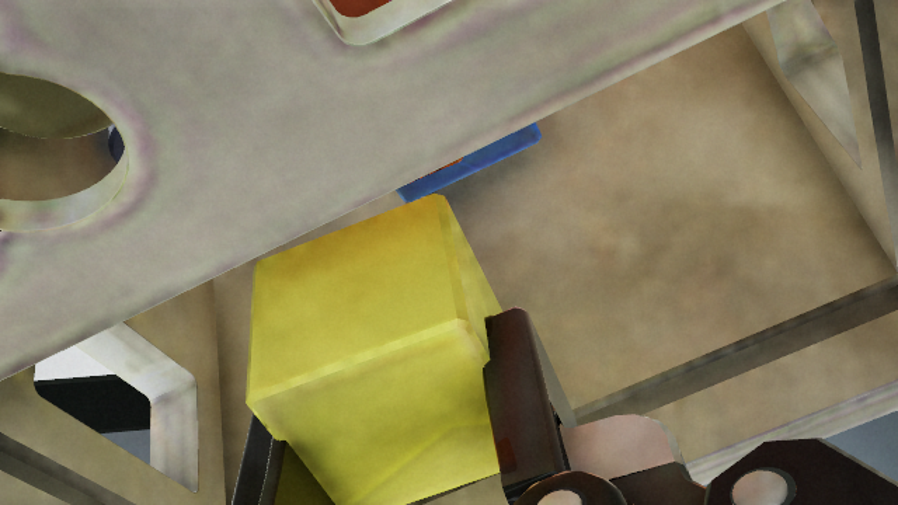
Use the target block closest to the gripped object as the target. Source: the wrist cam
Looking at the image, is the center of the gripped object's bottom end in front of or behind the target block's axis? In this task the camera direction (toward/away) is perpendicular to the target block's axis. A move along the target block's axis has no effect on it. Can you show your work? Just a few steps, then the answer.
Leading end at (386, 294), target block at (443, 127)
Gap along the axis ≈ 36.1 mm
Pushed straight on, it lands at (355, 136)
Its miss has a component of 11.5 px toward the viewer
Scale that way ≈ 4.17 px/mm
Offset = 11.5 / 4.17 = 2.8 mm
=> in front

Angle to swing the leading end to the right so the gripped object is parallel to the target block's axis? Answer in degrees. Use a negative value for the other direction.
-3

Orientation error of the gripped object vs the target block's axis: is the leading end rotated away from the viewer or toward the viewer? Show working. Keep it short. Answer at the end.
Leading end at (386, 294)
20 mm back along its center line: (395, 390)
If it were straight, that would be at (408, 404)
The difference has a component of 14.9 px toward the viewer
At about 3.9 px/mm, that's 14.9 / 3.9 = 3.8 mm
Its back end leans asin(3.8 / 20) = 11° that way, so its leading end points away from the viewer
=> away

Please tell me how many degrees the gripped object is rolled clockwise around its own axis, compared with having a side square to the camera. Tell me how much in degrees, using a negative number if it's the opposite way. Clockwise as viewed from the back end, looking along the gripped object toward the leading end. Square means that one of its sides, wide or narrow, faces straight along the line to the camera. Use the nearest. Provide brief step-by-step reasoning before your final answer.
Across its leading end, its midline runs from (296, 328) to (478, 260)
Square to the camera, that would run from (286, 304) to (484, 284)
So it's rolled about 19° anticlockwise
=> -19

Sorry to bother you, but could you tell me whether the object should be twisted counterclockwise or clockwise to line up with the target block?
Counterclockwise

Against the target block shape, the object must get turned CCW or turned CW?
CCW

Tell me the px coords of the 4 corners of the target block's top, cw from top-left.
(331, 109), (487, 32), (546, 143), (406, 207)

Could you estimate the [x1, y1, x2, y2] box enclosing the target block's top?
[331, 32, 546, 207]

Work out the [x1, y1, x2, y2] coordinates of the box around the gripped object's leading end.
[249, 186, 510, 387]

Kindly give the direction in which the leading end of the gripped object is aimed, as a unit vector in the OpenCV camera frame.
[-0.11, -0.62, 0.77]
